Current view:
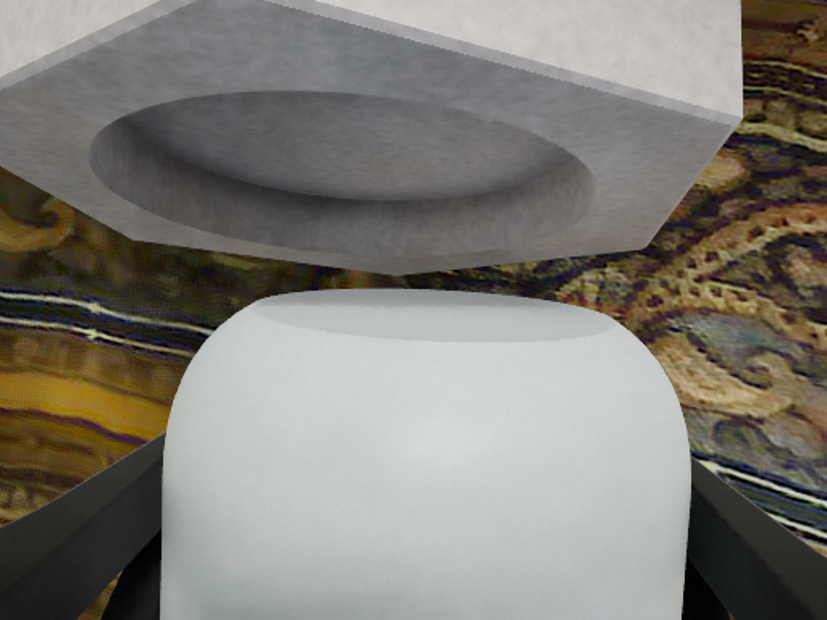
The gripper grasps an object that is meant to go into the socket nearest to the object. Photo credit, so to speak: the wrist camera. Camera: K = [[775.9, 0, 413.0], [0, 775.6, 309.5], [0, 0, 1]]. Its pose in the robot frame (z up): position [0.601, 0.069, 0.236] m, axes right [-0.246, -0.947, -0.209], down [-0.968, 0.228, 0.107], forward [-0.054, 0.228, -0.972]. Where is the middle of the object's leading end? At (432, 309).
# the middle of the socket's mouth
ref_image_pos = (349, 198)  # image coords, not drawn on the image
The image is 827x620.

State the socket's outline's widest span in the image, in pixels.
511 px
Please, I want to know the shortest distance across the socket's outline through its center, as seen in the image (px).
160 px
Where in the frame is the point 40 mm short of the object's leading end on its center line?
(419, 594)
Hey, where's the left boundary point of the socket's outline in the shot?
(103, 184)
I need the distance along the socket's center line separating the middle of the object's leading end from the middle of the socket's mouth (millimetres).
14.6 mm
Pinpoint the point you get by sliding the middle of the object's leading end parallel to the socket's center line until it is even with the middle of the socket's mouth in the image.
(436, 203)
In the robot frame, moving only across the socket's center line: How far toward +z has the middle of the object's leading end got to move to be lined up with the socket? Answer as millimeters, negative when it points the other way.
2.6
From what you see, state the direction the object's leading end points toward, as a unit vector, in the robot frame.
[0.96, -0.30, 0.02]
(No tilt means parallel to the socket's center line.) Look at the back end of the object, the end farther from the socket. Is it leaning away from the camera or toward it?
Away
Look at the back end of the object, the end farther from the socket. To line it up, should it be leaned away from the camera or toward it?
Toward it
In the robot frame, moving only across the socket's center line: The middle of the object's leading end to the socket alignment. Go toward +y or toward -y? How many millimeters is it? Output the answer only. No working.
+y, 11.0 mm
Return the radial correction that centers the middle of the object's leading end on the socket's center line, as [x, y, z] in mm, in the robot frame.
[3.5, 11.0, 2.6]
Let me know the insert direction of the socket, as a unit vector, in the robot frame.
[0.93, -0.23, -0.27]
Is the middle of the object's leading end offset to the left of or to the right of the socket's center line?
right
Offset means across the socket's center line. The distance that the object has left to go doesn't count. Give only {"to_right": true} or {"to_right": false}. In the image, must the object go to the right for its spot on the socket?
{"to_right": false}
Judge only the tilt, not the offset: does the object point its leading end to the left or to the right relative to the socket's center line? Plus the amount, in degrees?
left, 1 deg
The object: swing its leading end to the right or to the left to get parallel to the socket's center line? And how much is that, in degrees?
right, 1 deg
